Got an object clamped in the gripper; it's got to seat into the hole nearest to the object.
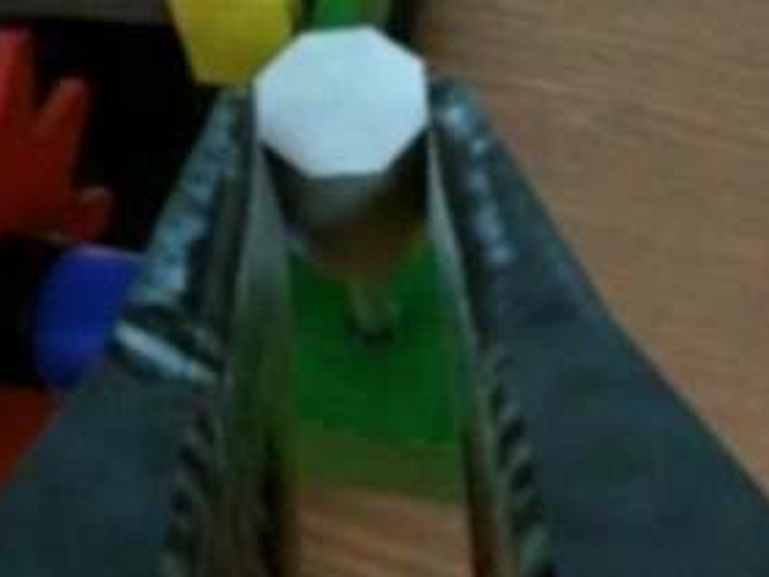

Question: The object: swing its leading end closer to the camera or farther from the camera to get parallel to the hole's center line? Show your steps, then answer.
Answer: If it were straight, the object would be seen about 24° from end-on
It's seen about 20° from end-on
Its rear end leans 24 - 20 = 4° closer to the camera, so its leading end points farther from the camera
=> closer
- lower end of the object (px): (376, 327)
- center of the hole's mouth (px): (376, 329)
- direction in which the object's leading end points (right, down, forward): [0.13, 0.45, 0.88]
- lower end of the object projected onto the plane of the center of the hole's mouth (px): (377, 331)
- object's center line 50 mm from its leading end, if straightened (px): (335, 94)
